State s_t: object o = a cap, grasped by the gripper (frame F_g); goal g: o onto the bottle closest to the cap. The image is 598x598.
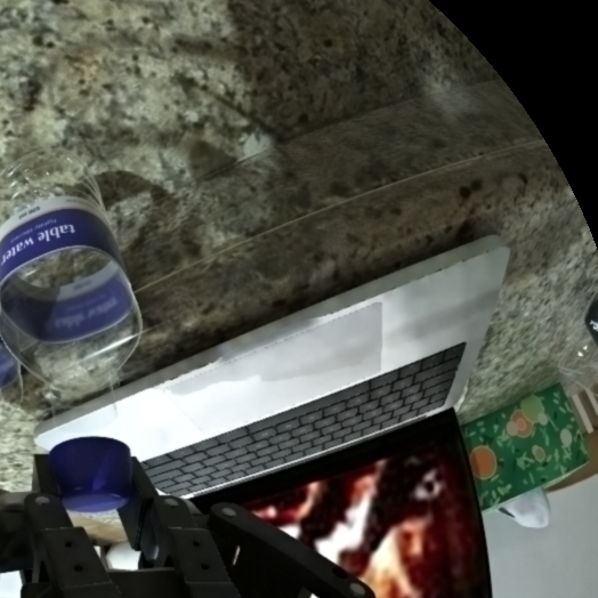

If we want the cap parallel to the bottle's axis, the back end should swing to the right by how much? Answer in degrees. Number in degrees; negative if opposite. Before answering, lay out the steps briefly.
Leading end at (89, 453)
20 mm back along its center line: (91, 503)
If it were straight, that would be at (95, 503)
The difference has a component of 3.9 px to the left
At about 2.73 px/mm, that's 3.9 / 2.73 = 1.4 mm
Its back end leans asin(1.4 / 20) = 4° that way, so its leading end points to the right
Answer: 4

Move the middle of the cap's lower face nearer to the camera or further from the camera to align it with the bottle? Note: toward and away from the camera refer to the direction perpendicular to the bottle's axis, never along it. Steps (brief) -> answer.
Leading end at (89, 453), bottle at (85, 418)
Gap along the axis ≈ 14.2 mm
Pushed straight on, it lands at (85, 420)
Its miss has a component of 2.5 px further from the camera
Scale that way ≈ 1.18 px/mm
Offset = 2.5 / 1.18 = 2.1 mm
Answer: nearer
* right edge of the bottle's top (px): (117, 414)
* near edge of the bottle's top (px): (83, 402)
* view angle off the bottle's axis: 62 degrees
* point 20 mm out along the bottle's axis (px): (91, 465)
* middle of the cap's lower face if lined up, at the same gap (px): (89, 451)
